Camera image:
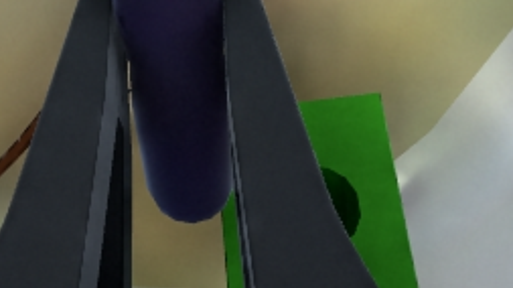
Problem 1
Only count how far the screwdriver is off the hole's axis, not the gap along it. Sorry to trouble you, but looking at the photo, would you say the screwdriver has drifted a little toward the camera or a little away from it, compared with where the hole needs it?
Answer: away

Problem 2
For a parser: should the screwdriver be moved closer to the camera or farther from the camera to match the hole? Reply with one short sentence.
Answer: It should be moved closer to the camera.

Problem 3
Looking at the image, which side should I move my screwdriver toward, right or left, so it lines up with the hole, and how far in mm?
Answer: Right, 17.0 mm

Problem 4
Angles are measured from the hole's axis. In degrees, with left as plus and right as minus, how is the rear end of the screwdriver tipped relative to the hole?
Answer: -6°

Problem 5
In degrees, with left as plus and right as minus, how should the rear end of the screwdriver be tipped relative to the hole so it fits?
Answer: +6°

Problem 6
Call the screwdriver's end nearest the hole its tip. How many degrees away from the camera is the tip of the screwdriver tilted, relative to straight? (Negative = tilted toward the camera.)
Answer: -5°

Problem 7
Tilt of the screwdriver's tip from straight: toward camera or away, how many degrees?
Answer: Toward, 5°
